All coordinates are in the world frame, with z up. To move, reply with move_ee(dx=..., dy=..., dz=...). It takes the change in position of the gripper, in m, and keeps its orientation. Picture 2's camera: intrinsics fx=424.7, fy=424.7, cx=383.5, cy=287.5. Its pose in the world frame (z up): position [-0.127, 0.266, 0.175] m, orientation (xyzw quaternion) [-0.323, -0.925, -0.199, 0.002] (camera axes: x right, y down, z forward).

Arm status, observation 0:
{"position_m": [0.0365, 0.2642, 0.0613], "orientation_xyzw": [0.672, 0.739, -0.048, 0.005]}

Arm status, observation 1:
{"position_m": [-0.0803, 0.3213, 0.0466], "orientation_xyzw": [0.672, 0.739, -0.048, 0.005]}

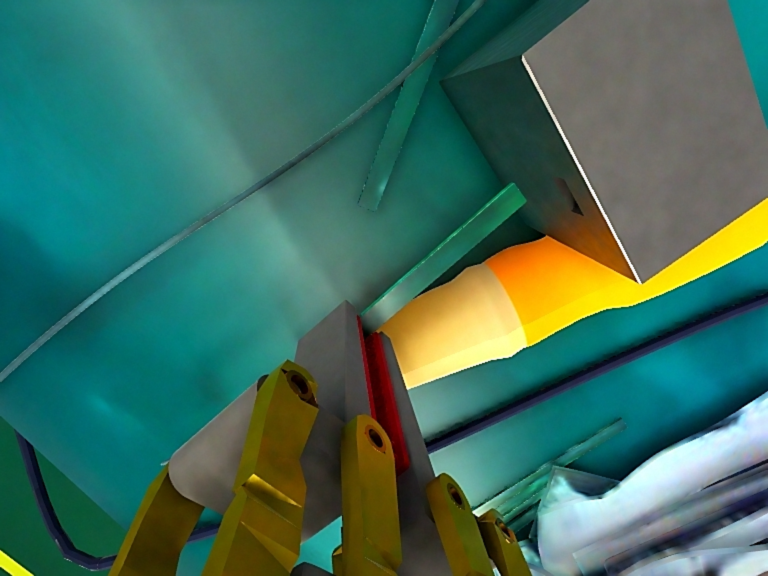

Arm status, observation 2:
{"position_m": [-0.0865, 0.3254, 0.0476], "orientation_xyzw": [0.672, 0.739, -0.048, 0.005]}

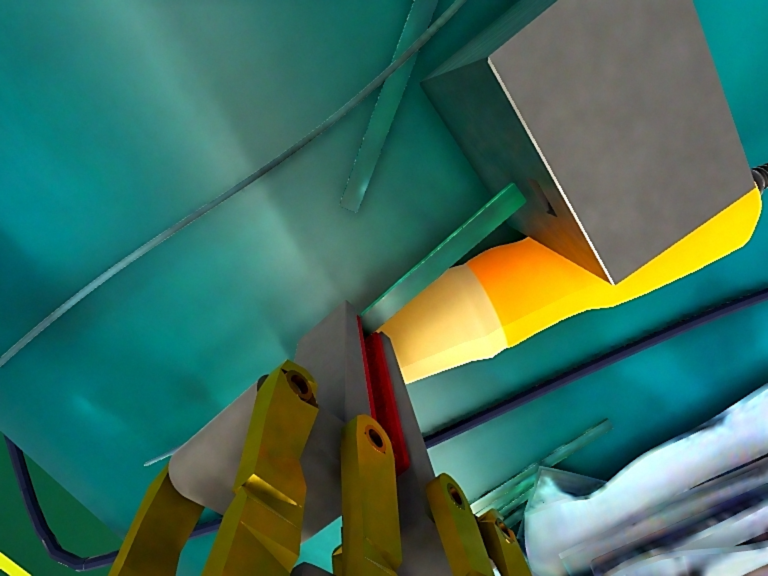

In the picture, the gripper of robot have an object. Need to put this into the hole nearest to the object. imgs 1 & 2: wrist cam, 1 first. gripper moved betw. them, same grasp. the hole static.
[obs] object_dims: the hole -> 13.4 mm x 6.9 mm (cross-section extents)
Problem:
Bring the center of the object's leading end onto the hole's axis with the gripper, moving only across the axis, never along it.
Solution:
move_ee(dx=0.0000, dy=0.0018, dz=0.0093)

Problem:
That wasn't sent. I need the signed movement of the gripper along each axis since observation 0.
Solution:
[-0.1230, 0.0612, -0.0137]

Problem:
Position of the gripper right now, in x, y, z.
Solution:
[-0.0865, 0.3254, 0.0476]

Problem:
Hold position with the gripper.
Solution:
move_ee(dx=0.0000, dy=0.0000, dz=0.0000)
